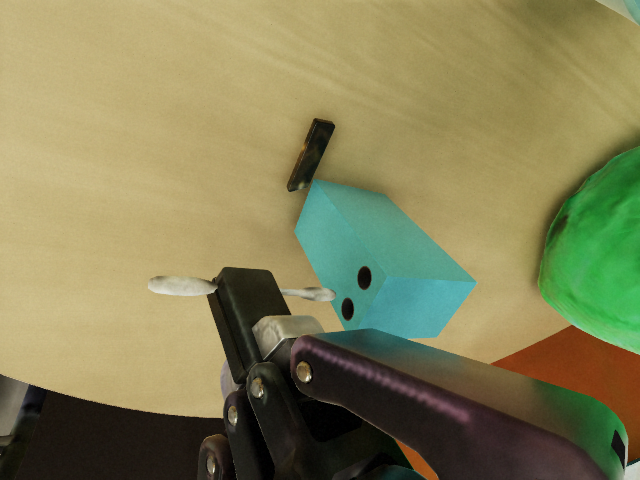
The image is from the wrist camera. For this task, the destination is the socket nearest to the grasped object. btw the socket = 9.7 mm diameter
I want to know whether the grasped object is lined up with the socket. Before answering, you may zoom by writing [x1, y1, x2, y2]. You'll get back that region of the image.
[260, 240, 380, 360]
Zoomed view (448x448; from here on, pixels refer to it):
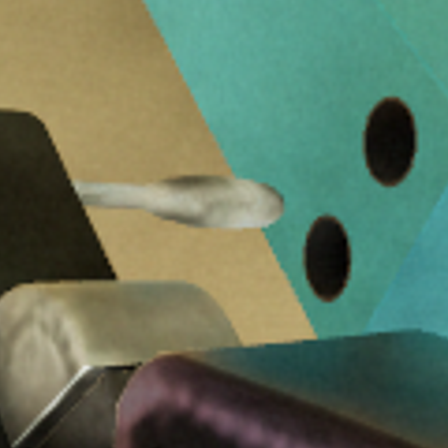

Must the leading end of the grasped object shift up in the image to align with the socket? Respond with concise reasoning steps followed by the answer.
Leading end at [278, 205], socket at [326, 258]
Gap along the axis ≈ 6.2 mm
Pushed straight in, it lands at [319, 207]
Its miss has a component of 50.7 px up in the image
Scale that way ≈ 8.04 px/mm
Offset = 50.7 / 8.04 = 6.3 mm
Answer: No

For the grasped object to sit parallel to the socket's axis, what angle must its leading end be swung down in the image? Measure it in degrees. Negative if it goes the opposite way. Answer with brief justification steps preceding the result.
Leading end at [278, 205]
30 mm back along its center line: [89, 194]
If it were straight, that would be at [53, 198]
The difference has a component of 3.8 px up in the image
At about 9.11 px/mm, that's 3.8 / 9.11 = 0.4 mm
Its rear end leans asin(0.4 / 30) = 1° that way, so its leading end points down in the image
Answer: -1

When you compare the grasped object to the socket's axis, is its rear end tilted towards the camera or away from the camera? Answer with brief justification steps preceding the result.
If it were straight, the grasped object would be seen about 58° from end-on
It's seen about 43° from end-on
Its rear end leans 58 - 43 = 15° towards the camera, so its leading end points away from the camera
Answer: Towards
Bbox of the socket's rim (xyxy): [305, 218, 349, 298]
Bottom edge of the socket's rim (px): [326, 298]
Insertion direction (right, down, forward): [0.87, 0.11, 0.48]
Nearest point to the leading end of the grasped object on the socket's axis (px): [285, 257]
